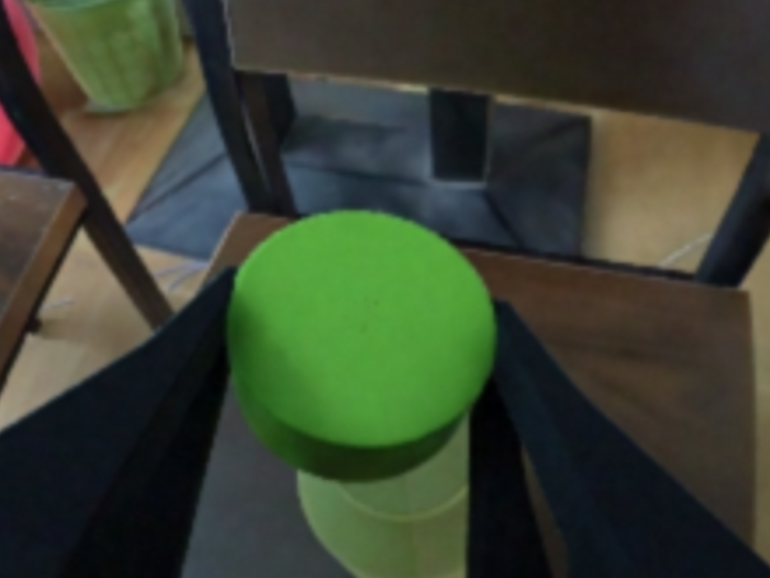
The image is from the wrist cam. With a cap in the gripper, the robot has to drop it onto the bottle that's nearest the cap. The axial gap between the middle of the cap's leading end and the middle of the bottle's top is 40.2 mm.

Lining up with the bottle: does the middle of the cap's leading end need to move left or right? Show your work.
Lower end at [352, 369], bottle at [402, 435]
Gap along the axis ≈ 40.2 mm
Pushed straight on, it lands at [372, 431]
Its miss has a component of 28.4 px left
Scale that way ≈ 3.94 px/mm
Offset = 28.4 / 3.94 = 7.2 mm
Final answer: Right

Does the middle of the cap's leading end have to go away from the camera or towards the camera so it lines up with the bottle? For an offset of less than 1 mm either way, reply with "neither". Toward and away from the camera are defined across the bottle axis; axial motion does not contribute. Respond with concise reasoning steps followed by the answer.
Lower end at [352, 369], bottle at [402, 435]
Gap along the axis ≈ 40.2 mm
Pushed straight on, it lands at [372, 431]
Its miss has a component of 10.5 px away from the camera
Scale that way ≈ 3.65 px/mm
Offset = 10.5 / 3.65 = 2.9 mm
Final answer: Towards

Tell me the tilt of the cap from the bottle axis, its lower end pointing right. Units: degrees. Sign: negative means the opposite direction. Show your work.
Lower end at [352, 369]
20 mm back along its center line: [362, 320]
If it were straight, that would be at [338, 323]
The difference has a component of 24.0 px right
At about 5.71 px/mm, that's 24.0 / 5.71 = 4.2 mm
Its upper end leans asin(4.2 / 20) = 12° that way, so its lower end points left
Final answer: -12
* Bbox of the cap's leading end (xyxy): [233, 271, 470, 484]
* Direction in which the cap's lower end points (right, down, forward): [-0.11, 0.66, 0.75]
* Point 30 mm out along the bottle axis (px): [394, 392]
